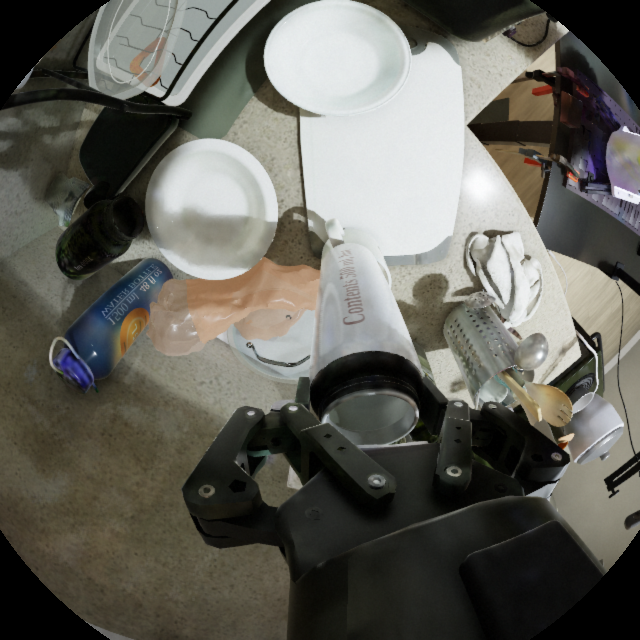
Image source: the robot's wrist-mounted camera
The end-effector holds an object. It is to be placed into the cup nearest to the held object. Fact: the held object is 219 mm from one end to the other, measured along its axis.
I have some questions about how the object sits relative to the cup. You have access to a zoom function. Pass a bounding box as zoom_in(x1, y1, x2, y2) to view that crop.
zoom_in(180, 150, 530, 500)
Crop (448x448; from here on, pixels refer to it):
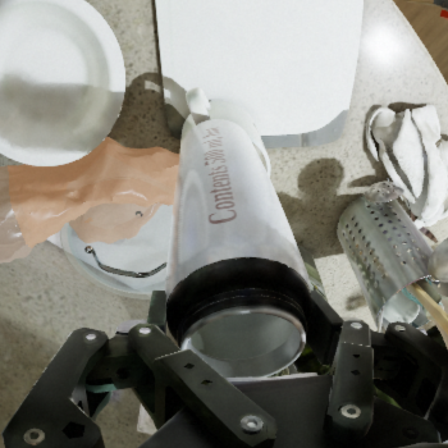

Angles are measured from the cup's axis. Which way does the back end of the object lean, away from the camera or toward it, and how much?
Toward the camera, 4 degrees.

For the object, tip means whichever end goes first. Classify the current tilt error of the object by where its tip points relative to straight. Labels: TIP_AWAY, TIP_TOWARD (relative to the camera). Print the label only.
TIP_AWAY

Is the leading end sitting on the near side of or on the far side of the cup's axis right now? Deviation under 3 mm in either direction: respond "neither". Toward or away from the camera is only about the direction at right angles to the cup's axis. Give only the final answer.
Near side

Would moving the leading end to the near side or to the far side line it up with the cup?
Far side

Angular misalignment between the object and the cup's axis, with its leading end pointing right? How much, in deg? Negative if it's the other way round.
-1

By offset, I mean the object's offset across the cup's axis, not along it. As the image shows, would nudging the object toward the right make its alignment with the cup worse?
No

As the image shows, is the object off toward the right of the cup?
No

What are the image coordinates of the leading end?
(217, 153)

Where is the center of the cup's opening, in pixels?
(224, 173)

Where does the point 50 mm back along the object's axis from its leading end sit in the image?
(220, 176)

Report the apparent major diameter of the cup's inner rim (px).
85 px

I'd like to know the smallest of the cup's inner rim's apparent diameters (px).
74 px

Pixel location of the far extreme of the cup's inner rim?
(229, 208)

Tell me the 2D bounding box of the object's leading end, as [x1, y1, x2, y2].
[181, 119, 252, 185]

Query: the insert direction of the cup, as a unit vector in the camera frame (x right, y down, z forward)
[0.05, -0.59, 0.80]

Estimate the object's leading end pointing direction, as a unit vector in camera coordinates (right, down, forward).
[0.04, -0.54, 0.84]

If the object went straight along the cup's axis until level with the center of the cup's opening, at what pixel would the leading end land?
(216, 152)

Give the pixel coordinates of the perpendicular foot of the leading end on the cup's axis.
(225, 175)
